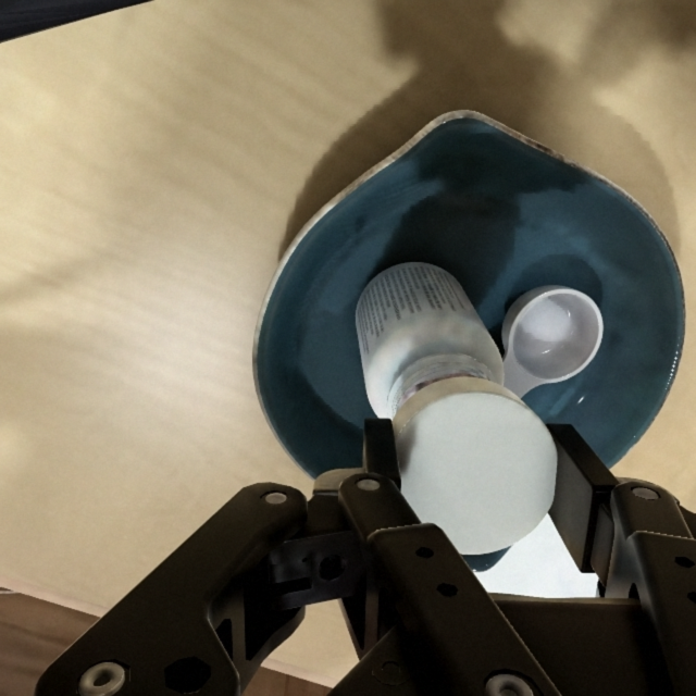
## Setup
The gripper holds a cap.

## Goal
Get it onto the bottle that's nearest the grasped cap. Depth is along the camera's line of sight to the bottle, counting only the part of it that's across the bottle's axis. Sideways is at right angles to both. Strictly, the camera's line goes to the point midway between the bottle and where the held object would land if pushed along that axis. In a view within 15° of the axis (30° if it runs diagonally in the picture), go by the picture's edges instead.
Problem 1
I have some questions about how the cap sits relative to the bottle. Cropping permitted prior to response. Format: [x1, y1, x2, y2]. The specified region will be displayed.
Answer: [250, 230, 560, 540]
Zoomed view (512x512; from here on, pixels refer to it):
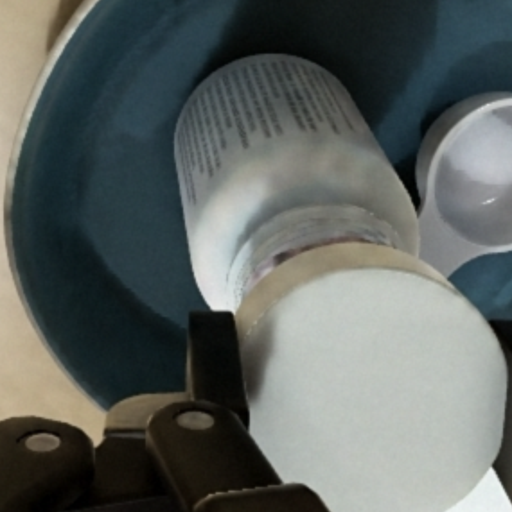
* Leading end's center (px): (350, 368)
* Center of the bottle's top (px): (331, 316)
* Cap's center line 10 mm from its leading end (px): (361, 389)
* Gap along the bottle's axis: 28.0 mm
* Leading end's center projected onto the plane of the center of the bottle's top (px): (318, 280)
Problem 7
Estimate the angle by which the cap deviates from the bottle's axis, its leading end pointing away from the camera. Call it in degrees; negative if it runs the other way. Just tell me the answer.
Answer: 19
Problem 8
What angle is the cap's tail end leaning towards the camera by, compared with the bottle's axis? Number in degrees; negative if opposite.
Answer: 19
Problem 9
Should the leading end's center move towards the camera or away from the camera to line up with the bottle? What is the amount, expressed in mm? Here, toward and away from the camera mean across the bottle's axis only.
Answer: 9.2 mm away
